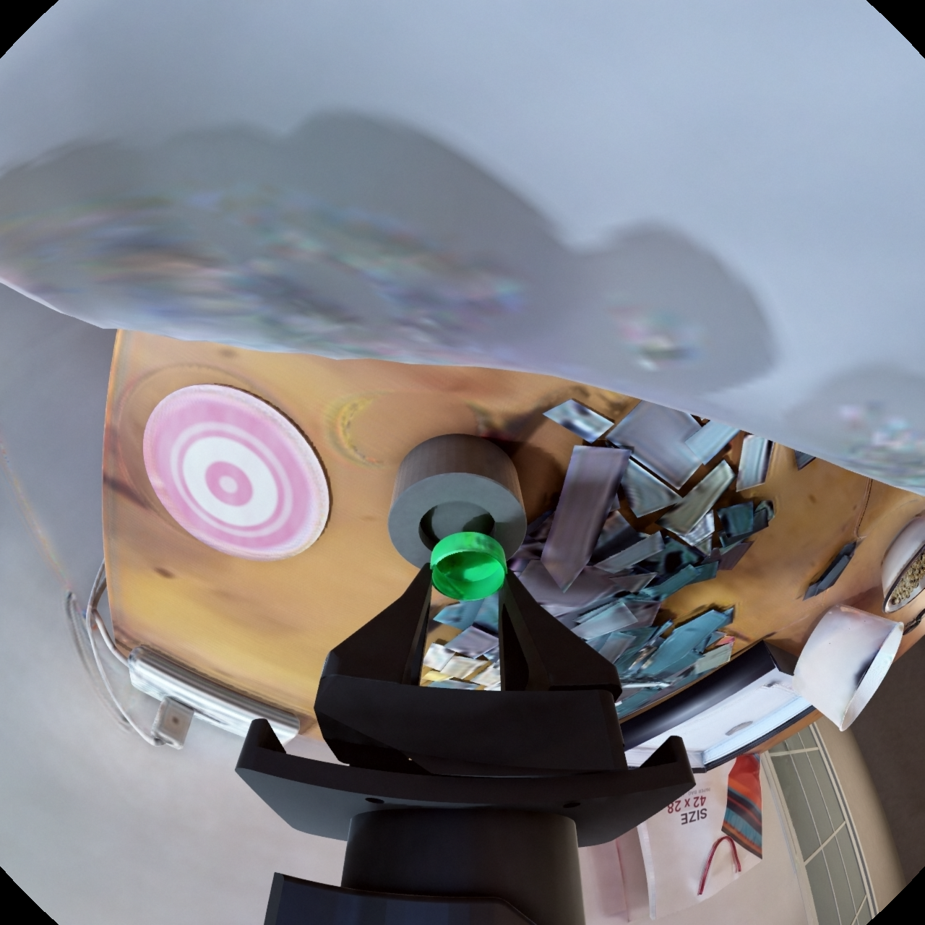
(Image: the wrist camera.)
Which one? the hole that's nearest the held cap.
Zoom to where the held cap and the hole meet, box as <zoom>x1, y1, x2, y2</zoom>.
<zoom>370, 460, 550, 640</zoom>
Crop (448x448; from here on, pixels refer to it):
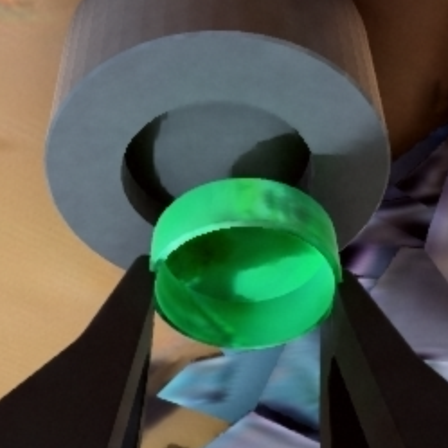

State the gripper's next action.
Shift the held cap 4.0 mm left and 8.0 mm towards the camera. Then slide it straight in.
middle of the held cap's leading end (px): (244, 240)
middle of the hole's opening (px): (217, 176)
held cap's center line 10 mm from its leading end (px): (244, 286)
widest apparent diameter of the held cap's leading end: 182 px
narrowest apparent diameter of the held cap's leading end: 128 px
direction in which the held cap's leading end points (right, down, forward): [0.00, -0.53, 0.85]
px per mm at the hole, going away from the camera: 4.6
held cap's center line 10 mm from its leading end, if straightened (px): (245, 286)
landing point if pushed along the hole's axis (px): (242, 211)
